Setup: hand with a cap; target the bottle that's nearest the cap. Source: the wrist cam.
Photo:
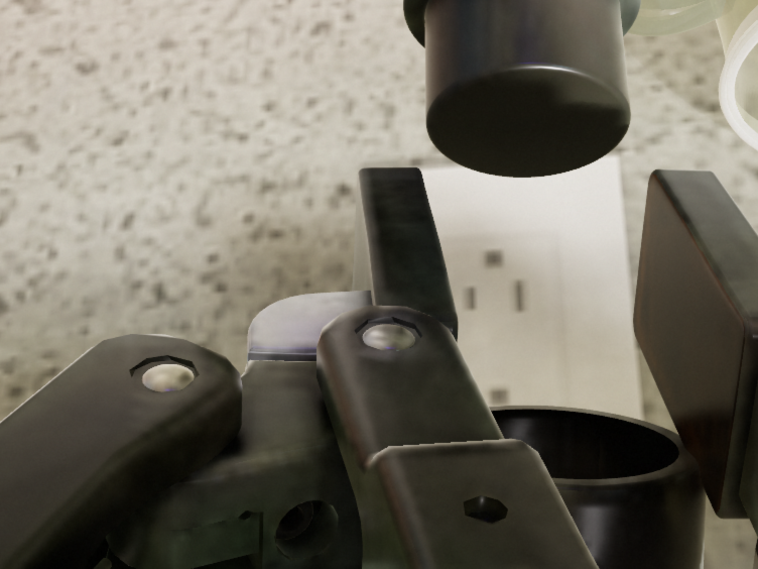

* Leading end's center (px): [556, 441]
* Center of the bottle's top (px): [527, 127]
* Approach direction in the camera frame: [0.04, -0.82, 0.57]
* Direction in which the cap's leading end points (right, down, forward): [0.02, -1.00, -0.05]
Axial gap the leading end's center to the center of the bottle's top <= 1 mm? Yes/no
No
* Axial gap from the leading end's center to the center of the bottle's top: 41.3 mm
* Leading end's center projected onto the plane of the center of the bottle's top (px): [536, 109]
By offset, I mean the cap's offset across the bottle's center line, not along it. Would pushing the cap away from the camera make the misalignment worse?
No
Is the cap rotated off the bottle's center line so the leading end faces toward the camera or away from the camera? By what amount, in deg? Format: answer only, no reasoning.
Toward, 38 degrees
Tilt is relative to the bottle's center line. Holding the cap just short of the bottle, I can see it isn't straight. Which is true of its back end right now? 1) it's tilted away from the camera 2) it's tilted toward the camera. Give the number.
1
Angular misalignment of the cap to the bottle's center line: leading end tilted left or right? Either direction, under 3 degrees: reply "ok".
Right
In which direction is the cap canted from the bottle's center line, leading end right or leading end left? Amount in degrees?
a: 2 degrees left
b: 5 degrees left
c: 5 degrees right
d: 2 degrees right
c
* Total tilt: 38 degrees
